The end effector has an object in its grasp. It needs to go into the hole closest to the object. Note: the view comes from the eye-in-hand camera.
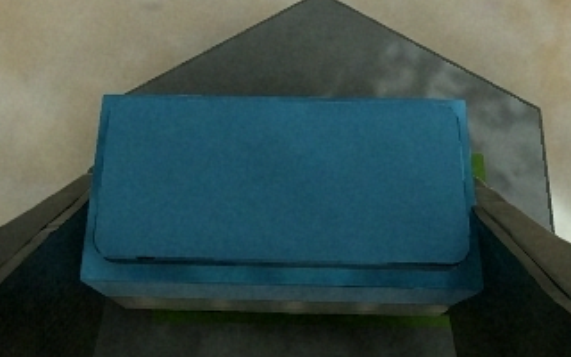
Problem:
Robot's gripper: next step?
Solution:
Swing the object's upper end 7° down in the image, pivoting on its bottom. Move the object 9.2 mm right. Then slide it straight in.
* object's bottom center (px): (281, 233)
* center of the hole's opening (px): (322, 235)
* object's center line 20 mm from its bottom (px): (281, 211)
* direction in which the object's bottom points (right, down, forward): [0.03, 0.44, 0.90]
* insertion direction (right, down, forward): [0.02, 0.33, 0.94]
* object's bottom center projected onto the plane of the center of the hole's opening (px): (281, 235)
